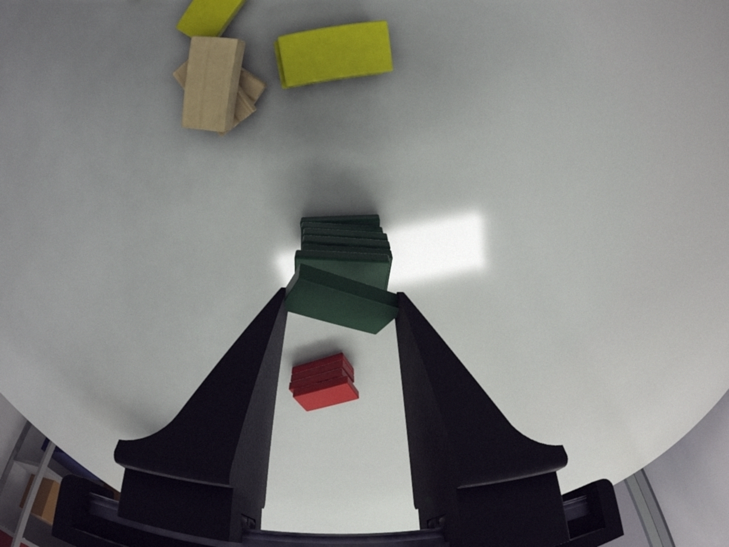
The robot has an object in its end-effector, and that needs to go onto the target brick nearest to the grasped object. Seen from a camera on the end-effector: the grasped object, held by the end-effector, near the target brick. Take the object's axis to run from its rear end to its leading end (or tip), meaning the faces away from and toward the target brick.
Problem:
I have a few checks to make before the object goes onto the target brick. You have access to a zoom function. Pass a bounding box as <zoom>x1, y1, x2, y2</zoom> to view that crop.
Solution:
<zoom>250, 150, 430, 330</zoom>
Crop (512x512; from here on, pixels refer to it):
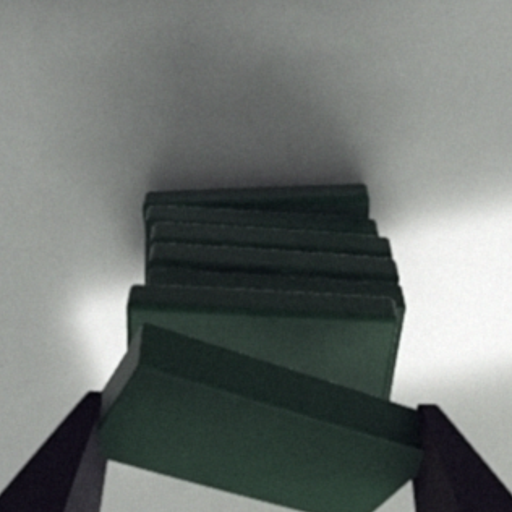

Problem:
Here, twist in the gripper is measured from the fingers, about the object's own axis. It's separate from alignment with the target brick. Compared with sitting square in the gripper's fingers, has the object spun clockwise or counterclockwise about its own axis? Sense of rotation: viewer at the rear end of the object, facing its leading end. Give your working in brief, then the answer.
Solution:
Across its leading end, its midline runs from (113, 368) to (394, 452)
Square in the fingers, that would run from (105, 406) to (416, 417)
So it's rolled about 24° clockwise
Final answer: clockwise

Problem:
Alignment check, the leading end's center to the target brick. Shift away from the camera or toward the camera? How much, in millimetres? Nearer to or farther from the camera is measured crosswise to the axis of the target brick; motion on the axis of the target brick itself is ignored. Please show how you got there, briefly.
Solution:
Leading end at (261, 412), target brick at (258, 368)
Gap along the axis ≈ 23.0 mm
Pushed straight on, it lands at (261, 319)
Its miss has a component of 48.8 px toward the camera
Scale that way ≈ 5.31 px/mm
Offset = 48.8 / 5.31 = 9.2 mm
Final answer: away, 9.2 mm

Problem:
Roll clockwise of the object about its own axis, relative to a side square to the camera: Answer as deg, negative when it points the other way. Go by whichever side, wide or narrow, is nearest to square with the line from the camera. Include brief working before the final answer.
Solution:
Across its leading end, its midline runs from (113, 368) to (394, 452)
Square to the camera, that would run from (105, 410) to (417, 414)
So it's rolled about 26° clockwise
Final answer: 26

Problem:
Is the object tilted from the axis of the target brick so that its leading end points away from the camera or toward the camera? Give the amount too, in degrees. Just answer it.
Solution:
toward, 16 deg

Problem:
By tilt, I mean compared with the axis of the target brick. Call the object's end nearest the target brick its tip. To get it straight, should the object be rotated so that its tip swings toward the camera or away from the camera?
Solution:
Away from the camera

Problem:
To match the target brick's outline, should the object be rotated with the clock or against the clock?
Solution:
against
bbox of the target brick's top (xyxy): [123, 303, 401, 427]
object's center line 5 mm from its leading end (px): (261, 443)
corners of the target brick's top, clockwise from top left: (123, 303), (401, 318), (382, 427), (125, 415)
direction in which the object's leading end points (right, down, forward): [-0.03, -0.78, 0.63]
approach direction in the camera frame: [-0.05, -0.57, 0.82]
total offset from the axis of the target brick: 9.2 mm
